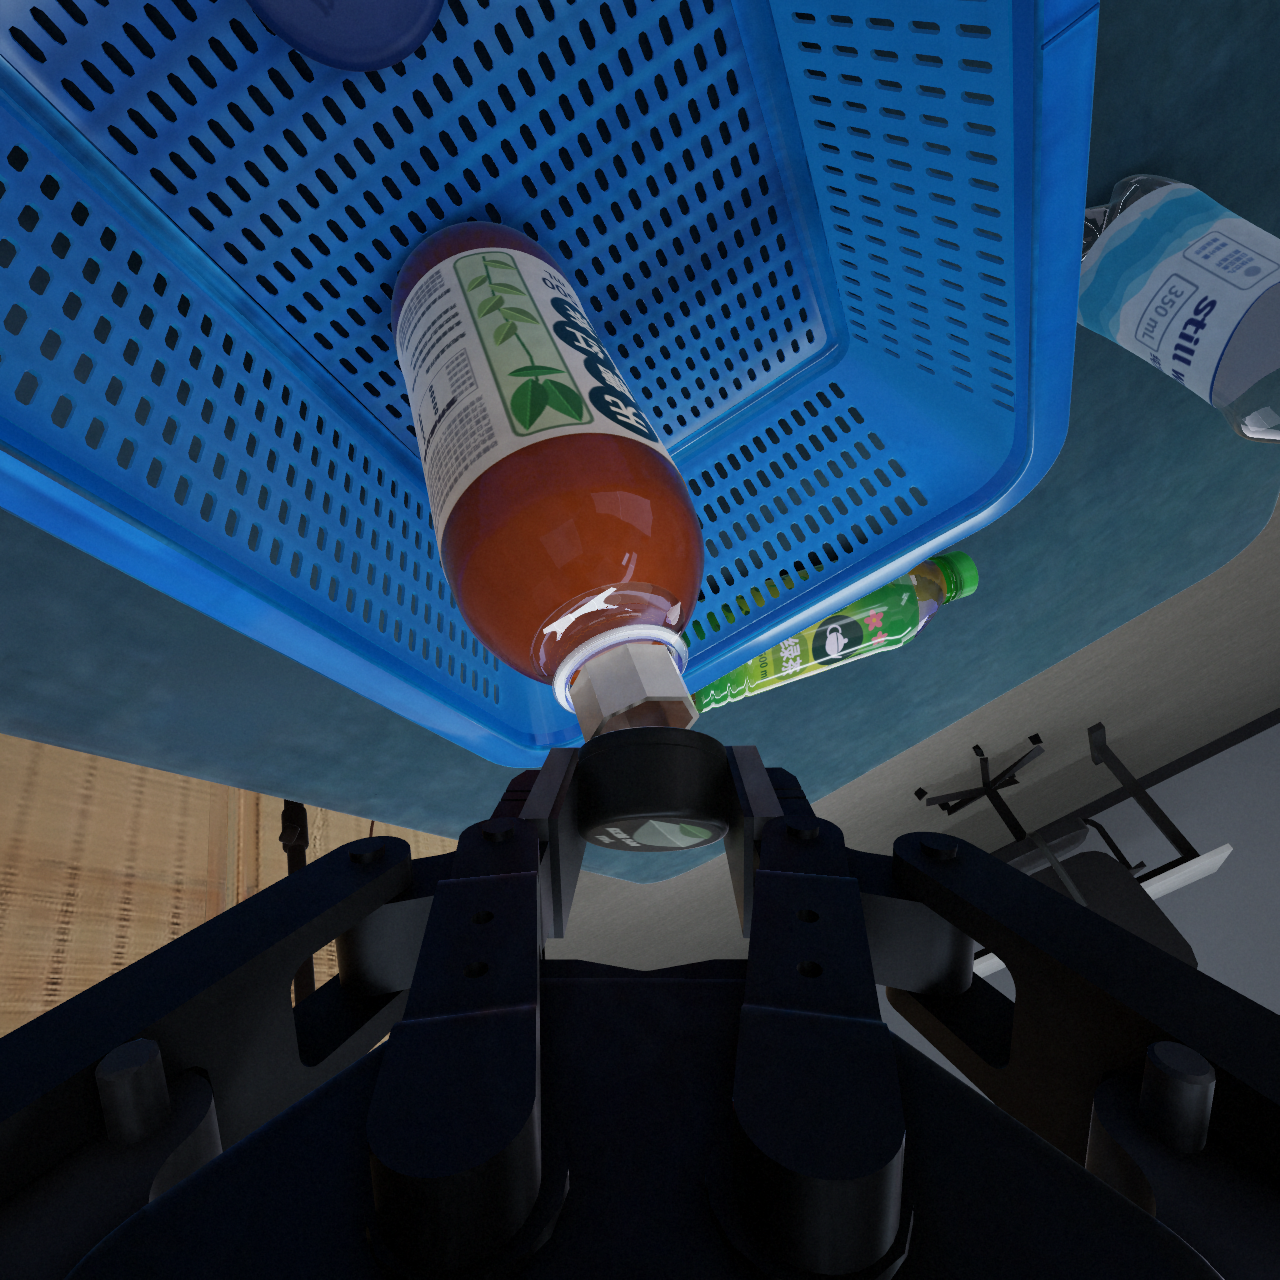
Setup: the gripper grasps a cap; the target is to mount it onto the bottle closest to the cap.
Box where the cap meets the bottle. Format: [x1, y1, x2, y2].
[510, 660, 730, 880]
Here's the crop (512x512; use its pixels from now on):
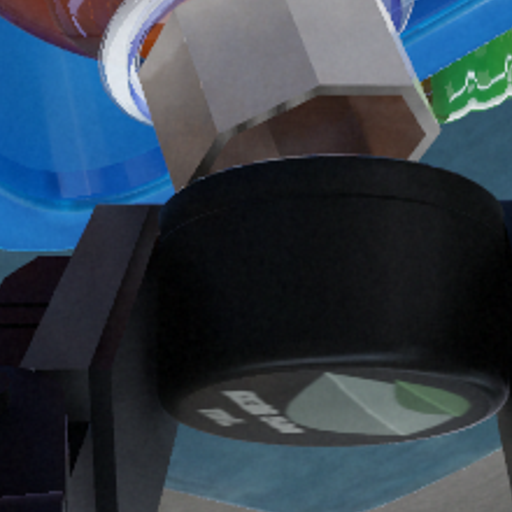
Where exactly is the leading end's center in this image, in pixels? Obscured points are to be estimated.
(330, 217)
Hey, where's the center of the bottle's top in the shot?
(312, 164)
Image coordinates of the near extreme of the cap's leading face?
(299, 153)
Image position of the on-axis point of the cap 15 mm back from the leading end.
(333, 386)
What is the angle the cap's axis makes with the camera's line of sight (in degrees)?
70°
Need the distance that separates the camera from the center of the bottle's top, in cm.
15.1 cm
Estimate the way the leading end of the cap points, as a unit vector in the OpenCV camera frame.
[-0.01, -0.87, 0.49]
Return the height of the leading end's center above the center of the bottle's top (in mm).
6 mm
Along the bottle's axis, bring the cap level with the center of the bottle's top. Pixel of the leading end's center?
(310, 165)
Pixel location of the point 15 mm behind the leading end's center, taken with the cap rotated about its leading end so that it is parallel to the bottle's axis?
(388, 368)
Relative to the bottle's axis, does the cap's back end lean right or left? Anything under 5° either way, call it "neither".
Left
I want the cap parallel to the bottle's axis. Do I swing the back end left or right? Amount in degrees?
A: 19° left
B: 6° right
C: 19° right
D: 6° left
C
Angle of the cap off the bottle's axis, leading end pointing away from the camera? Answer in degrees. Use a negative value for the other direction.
-6
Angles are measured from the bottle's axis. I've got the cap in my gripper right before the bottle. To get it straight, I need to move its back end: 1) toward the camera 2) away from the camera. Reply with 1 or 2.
1
